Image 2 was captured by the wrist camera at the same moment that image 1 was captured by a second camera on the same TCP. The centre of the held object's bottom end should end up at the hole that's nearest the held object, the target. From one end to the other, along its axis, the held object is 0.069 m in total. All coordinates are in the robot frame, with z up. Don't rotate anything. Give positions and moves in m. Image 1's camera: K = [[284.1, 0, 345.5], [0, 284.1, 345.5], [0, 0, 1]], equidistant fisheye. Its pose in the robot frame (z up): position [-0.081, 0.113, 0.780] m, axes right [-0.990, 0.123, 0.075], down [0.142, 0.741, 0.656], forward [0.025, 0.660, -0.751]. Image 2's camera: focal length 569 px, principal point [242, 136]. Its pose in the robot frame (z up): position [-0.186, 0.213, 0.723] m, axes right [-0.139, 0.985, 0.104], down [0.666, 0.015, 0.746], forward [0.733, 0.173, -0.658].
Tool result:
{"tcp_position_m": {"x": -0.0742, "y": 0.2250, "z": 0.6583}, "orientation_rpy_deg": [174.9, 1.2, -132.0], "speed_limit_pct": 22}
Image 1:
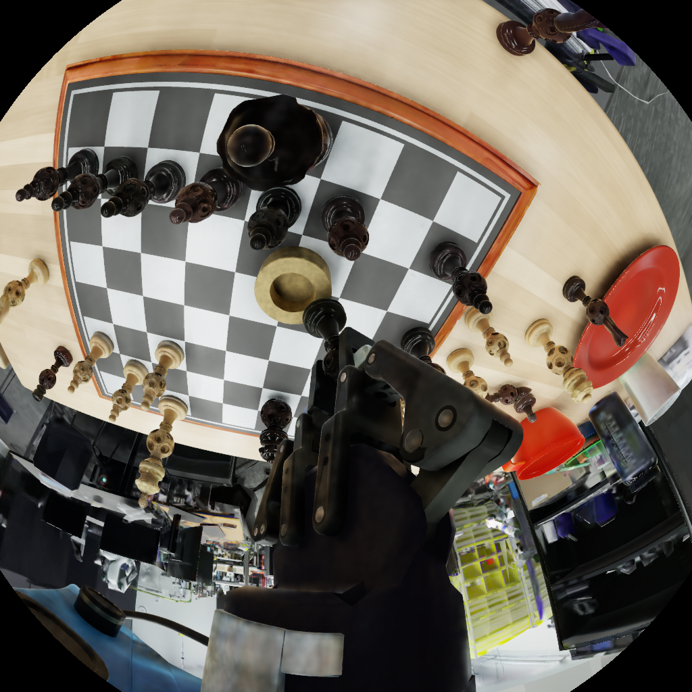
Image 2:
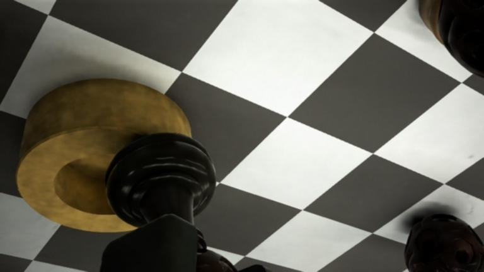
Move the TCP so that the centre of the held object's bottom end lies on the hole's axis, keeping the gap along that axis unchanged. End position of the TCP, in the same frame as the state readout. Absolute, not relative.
{"x": -0.0563, "y": 0.2104, "z": 0.6583}
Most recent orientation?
[174.9, 1.2, -132.0]
